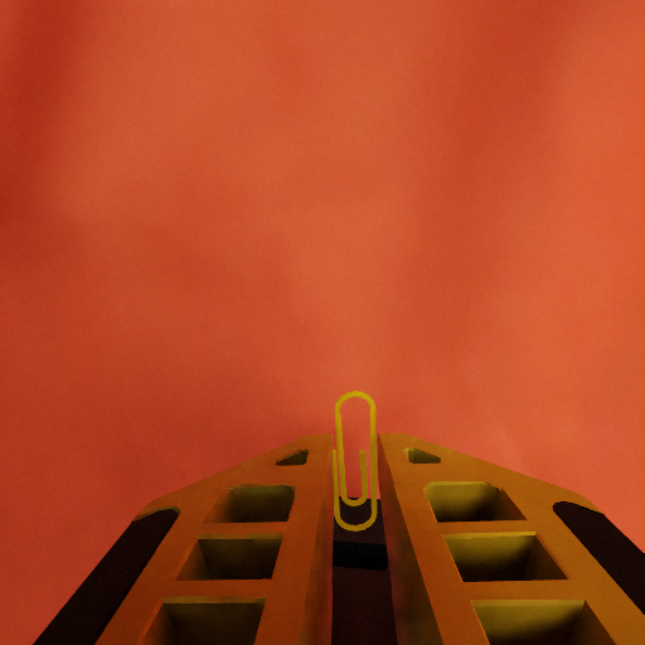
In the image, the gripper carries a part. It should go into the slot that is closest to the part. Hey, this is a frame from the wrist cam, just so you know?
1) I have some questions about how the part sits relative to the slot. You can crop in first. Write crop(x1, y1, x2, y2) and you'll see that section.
crop(220, 400, 440, 620)
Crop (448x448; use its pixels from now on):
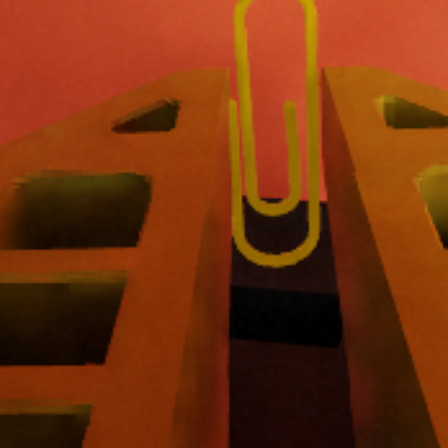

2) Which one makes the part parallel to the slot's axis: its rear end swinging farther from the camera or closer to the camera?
Closer

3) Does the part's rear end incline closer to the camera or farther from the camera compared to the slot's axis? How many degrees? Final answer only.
Farther, 8°

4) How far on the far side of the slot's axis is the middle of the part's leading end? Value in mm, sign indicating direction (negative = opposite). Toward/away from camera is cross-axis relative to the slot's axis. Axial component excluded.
-1.9

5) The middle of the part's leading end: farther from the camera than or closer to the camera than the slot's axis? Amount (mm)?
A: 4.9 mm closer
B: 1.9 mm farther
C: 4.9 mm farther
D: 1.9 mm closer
D
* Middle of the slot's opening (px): (280,315)

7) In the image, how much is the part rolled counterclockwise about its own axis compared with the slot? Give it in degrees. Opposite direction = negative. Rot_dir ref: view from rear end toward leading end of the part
9

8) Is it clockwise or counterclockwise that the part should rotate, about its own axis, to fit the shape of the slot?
Clockwise
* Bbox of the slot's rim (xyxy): [214, 284, 345, 349]
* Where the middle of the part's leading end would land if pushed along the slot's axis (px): (281,332)
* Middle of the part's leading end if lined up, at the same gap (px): (277,248)
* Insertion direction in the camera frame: [0.07, 0.84, 0.53]
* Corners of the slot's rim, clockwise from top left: (221,284), (345,295), (344,349), (214,337)
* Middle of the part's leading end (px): (278,264)
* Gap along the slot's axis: 12.3 mm
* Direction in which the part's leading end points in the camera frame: [0.07, 0.91, 0.41]
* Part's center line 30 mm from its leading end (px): (265,26)
